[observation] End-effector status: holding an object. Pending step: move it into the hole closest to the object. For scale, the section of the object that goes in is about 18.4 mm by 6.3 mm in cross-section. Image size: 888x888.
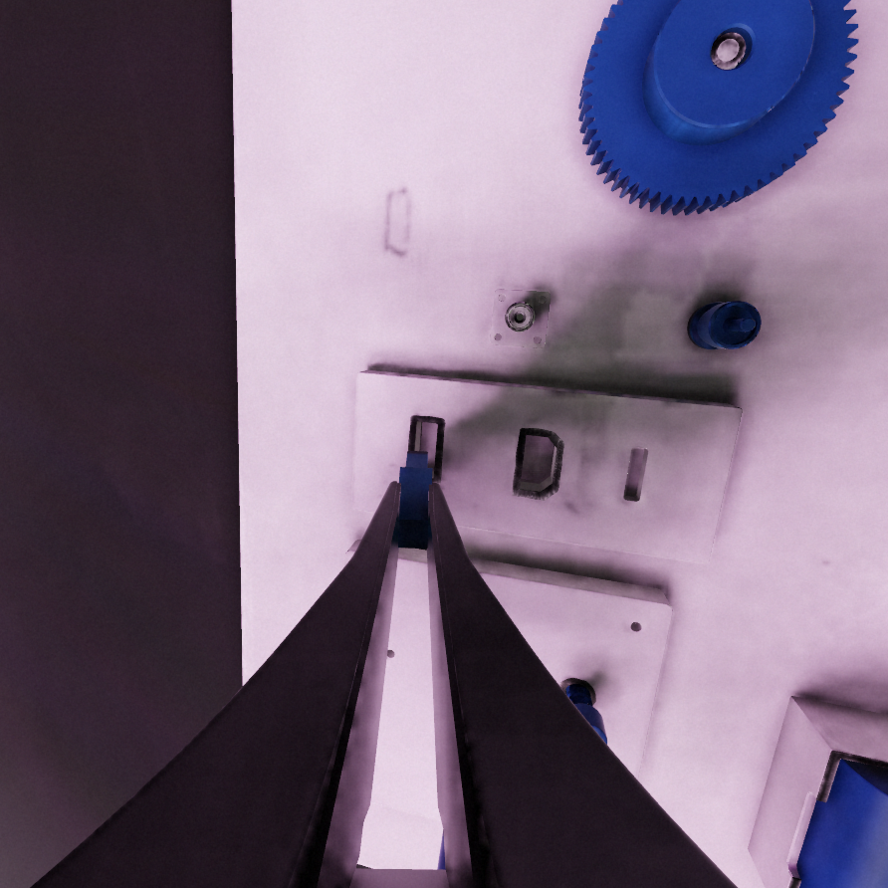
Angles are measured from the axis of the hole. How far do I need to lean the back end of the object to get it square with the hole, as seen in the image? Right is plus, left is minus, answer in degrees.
-10°

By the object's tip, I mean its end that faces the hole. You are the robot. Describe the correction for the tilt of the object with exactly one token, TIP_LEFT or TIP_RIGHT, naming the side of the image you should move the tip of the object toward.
TIP_RIGHT

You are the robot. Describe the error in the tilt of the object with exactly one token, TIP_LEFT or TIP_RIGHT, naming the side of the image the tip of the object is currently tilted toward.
TIP_LEFT

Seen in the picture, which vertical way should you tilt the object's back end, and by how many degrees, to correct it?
Up, 16°

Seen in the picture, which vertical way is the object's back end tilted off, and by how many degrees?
Down, 16°

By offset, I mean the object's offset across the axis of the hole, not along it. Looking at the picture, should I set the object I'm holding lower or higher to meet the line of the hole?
higher
